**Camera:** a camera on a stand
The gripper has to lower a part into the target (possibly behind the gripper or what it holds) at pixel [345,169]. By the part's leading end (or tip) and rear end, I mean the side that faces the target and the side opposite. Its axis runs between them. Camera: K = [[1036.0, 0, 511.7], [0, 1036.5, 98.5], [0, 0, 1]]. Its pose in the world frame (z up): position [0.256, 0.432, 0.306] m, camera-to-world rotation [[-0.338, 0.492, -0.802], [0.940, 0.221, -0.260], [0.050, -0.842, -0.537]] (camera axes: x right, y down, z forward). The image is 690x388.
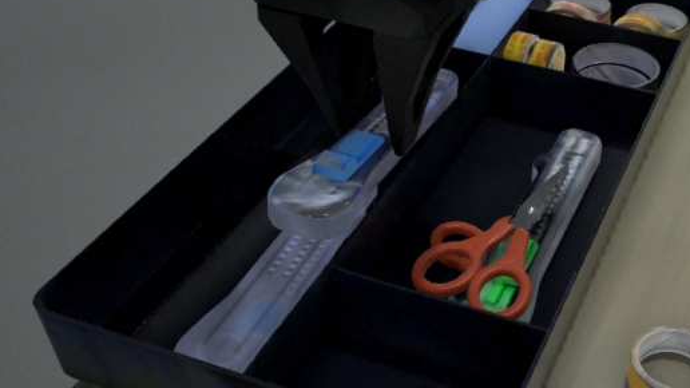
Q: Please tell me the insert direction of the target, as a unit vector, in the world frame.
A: [0.00, 0.00, -1.00]
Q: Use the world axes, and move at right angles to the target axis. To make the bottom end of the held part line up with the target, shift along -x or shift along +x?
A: +x
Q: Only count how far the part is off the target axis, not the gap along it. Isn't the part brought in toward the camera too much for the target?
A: No
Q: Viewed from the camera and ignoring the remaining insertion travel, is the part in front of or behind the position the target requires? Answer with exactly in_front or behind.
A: behind
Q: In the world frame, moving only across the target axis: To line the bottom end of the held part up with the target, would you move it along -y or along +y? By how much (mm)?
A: -y, 8.6 mm
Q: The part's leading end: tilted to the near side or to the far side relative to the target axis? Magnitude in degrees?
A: Near side, 5 degrees
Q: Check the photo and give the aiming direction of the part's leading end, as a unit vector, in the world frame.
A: [0.11, -0.01, -0.99]
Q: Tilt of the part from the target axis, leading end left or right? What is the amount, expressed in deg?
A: Left, 3 degrees
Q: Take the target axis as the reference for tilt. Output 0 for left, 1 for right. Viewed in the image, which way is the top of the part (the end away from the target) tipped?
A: 1
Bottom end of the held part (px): [371, 148]
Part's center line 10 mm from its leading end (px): [371, 127]
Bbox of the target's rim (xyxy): [131, 38, 489, 375]
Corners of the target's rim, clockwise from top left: [412, 38], [489, 56], [241, 375], [131, 339]
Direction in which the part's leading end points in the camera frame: [-0.10, 0.89, 0.45]
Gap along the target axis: 9.0 mm
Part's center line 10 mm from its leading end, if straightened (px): [370, 129]
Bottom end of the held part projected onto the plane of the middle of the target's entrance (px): [371, 165]
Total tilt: 6 degrees
